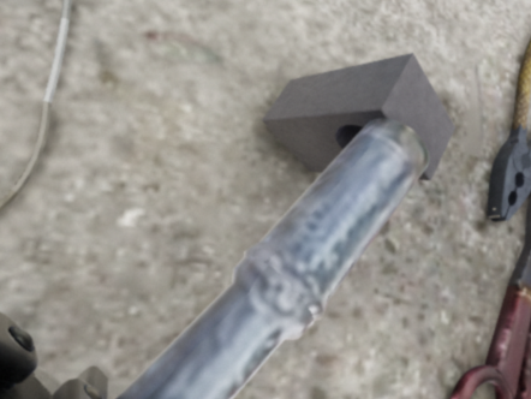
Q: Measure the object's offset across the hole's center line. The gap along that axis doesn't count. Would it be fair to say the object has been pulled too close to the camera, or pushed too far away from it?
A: pulled
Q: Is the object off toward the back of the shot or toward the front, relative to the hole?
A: Toward the front
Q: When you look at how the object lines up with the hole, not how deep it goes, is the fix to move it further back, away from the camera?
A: Yes
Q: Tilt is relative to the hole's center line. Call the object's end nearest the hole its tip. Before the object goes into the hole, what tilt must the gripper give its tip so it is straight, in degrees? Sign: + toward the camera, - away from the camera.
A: +8°
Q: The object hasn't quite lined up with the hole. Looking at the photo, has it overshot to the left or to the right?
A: It has overshot to the right.
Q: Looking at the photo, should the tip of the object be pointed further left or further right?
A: It should be pointed further left.
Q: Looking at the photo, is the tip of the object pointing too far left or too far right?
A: It's pointing too far right.
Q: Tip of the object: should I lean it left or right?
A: Left.
